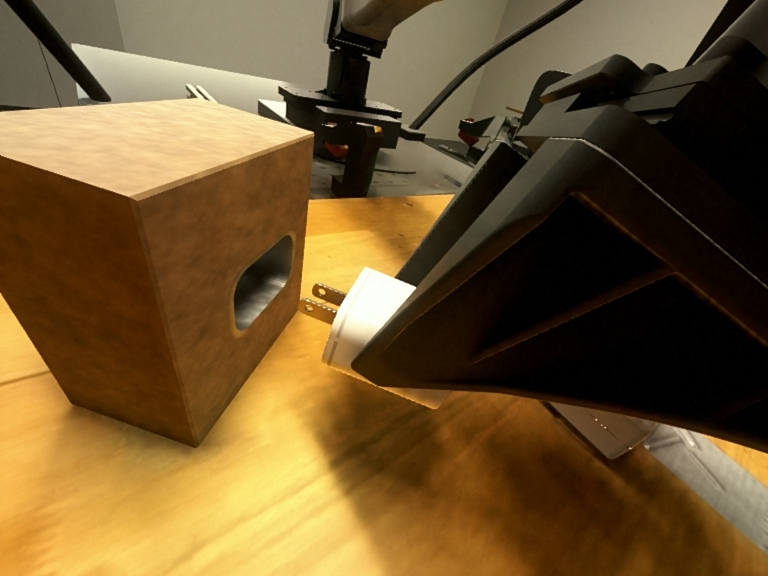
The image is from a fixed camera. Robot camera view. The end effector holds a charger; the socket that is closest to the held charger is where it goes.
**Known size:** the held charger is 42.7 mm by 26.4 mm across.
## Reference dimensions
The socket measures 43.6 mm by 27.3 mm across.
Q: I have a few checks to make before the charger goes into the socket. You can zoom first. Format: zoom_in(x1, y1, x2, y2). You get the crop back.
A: zoom_in(170, 140, 450, 420)
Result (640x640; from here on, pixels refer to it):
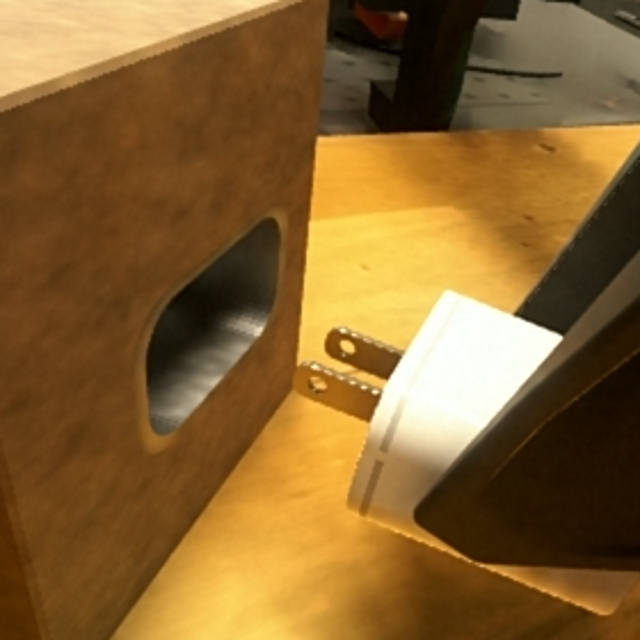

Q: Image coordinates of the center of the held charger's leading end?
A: (311, 355)

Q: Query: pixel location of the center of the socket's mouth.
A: (222, 319)

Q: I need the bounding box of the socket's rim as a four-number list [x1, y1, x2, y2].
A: [146, 217, 279, 435]

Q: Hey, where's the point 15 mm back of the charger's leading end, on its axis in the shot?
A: (394, 388)

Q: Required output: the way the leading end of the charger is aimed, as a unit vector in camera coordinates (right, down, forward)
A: [-0.93, -0.37, 0.01]

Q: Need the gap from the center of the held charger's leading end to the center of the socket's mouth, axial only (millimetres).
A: 18.5

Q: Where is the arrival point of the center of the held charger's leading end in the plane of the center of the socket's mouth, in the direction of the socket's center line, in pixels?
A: (208, 321)

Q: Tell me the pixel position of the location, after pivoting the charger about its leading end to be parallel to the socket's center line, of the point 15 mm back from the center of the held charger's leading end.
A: (396, 383)

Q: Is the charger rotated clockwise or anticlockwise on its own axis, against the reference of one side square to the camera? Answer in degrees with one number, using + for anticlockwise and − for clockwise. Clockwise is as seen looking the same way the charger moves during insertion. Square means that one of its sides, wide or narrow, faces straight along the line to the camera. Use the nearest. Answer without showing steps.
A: +35.6

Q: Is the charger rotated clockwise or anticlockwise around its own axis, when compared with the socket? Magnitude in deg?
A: 6.8 degrees clockwise

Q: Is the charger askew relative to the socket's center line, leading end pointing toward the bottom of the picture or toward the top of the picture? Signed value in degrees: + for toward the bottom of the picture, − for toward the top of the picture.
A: -3.8

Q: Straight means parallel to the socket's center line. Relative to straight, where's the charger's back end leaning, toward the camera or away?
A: It's leaning away from the camera.

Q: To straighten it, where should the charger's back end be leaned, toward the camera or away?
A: It should be leaned toward the camera.

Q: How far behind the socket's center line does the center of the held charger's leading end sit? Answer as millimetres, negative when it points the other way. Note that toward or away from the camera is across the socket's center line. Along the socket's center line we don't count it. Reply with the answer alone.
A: -5.2
